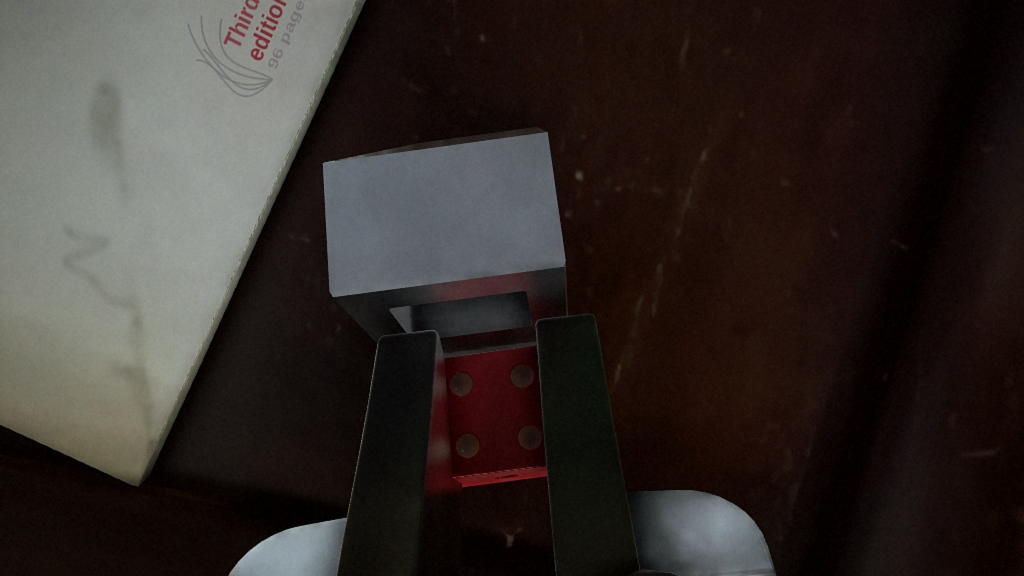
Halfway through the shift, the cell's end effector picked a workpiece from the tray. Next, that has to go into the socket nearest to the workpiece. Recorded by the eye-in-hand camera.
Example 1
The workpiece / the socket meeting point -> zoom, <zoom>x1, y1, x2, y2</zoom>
<zoom>260, 200, 620, 560</zoom>
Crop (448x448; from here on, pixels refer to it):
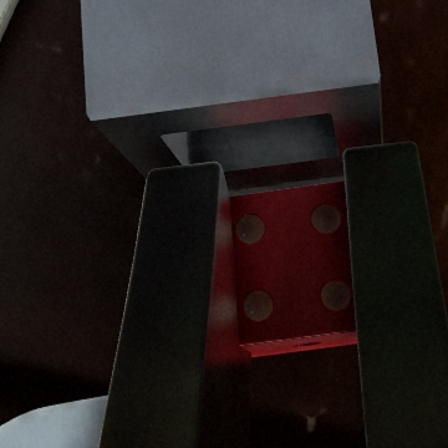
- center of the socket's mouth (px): [255, 146]
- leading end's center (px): [291, 203]
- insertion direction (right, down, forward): [-0.11, -0.95, 0.30]
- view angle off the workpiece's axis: 77.6 deg
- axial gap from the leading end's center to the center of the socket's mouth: 3.9 mm
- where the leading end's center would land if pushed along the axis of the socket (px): [287, 167]
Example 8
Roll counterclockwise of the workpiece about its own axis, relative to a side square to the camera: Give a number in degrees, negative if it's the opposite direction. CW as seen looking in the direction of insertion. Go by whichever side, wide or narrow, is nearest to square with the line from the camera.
4.4
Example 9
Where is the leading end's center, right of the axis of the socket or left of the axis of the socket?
right
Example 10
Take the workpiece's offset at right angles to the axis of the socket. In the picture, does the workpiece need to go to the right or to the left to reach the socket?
It needs to go to the left.
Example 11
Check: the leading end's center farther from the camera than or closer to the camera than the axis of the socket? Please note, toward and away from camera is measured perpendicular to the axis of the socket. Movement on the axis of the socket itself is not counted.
farther
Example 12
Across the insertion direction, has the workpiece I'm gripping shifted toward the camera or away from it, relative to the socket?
It has shifted away from the camera.
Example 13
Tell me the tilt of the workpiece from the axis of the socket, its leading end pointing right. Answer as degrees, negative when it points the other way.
-0.4
